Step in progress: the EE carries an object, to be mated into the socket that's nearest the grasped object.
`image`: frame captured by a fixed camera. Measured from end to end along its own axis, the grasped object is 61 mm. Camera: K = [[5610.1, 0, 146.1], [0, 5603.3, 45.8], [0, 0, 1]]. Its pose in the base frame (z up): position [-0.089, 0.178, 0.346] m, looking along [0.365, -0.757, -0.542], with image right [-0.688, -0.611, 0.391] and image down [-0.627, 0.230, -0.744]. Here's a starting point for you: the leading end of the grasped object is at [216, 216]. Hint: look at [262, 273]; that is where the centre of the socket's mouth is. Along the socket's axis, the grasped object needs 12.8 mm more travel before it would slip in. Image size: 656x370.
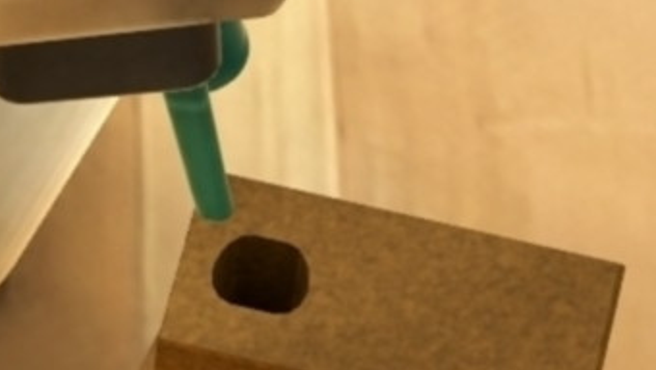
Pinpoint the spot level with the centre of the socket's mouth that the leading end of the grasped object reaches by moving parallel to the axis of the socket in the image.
[208, 285]

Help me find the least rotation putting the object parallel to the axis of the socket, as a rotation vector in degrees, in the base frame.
[9, -5, 3]

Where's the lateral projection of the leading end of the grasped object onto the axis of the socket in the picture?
[271, 204]

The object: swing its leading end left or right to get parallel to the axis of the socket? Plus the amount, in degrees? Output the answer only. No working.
left, 10 degrees

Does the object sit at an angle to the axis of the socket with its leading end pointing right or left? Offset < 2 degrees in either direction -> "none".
right

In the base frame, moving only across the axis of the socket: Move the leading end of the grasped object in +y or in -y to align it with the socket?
-y

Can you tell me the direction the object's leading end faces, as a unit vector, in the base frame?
[-0.12, -0.59, -0.80]

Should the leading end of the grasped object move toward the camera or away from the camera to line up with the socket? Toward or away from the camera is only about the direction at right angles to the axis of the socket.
away

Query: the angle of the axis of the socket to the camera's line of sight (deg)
33 degrees

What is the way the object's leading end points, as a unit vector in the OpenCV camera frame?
[0.13, 0.54, 0.83]

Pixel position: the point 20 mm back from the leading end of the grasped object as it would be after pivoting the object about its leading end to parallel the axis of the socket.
[230, 103]

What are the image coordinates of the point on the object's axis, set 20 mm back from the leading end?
[191, 109]

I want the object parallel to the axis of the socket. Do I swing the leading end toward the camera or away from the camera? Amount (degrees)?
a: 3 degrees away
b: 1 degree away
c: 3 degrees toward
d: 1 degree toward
c
